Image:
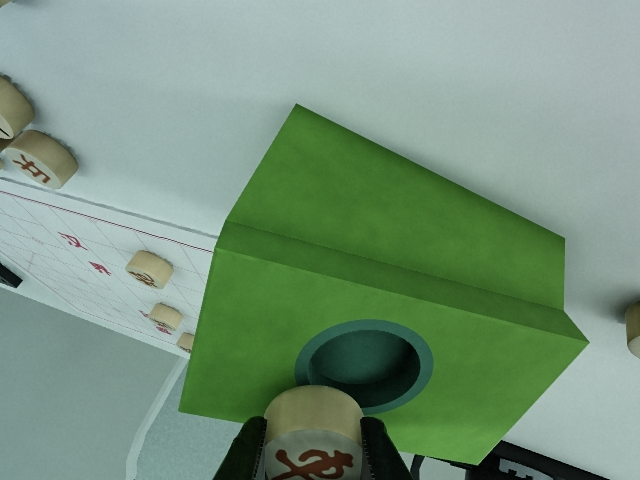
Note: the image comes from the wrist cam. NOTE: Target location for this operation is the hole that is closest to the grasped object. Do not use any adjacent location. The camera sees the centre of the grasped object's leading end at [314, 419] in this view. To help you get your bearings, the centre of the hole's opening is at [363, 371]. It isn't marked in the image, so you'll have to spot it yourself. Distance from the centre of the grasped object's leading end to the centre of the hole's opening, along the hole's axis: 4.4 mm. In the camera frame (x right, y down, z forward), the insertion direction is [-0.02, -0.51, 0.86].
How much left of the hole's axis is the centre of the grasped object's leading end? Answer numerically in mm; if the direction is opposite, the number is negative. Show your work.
Leading end at [314, 419], hole at [363, 371]
Gap along the axis ≈ 4.4 mm
Pushed straight in, it lands at [314, 404]
Its miss has a component of 52.0 px left
Scale that way ≈ 4.01 px/mm
Offset = 52.0 / 4.01 = 13.0 mm
=> 13.0
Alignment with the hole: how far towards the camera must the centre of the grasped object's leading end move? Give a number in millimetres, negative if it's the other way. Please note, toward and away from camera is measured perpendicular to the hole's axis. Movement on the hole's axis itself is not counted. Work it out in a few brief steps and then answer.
Leading end at [314, 419], hole at [363, 371]
Gap along the axis ≈ 4.4 mm
Pushed straight in, it lands at [314, 404]
Its miss has a component of 29.1 px farther from the camera
Scale that way ≈ 2.67 px/mm
Offset = 29.1 / 2.67 = 10.9 mm
=> 10.9
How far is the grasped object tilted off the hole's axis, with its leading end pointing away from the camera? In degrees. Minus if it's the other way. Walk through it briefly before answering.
If it were straight, the grasped object would be seen about 55° from end-on
It's seen about 51° from end-on
Its back end leans 55 - 51 = 4° closer to the camera, so its leading end points farther from the camera
=> 4
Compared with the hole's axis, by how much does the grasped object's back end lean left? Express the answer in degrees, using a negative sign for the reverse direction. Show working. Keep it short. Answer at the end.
Leading end at [314, 419]
10 mm back along its center line: [313, 457]
If it were straight, that would be at [314, 459]
The difference has a component of 0.9 px left
At about 4.43 px/mm, that's 0.9 / 4.43 = 0.2 mm
Its back end leans asin(0.2 / 10) = 1° that way, so its leading end points right
=> 1
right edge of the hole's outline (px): [420, 368]
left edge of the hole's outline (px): [307, 375]
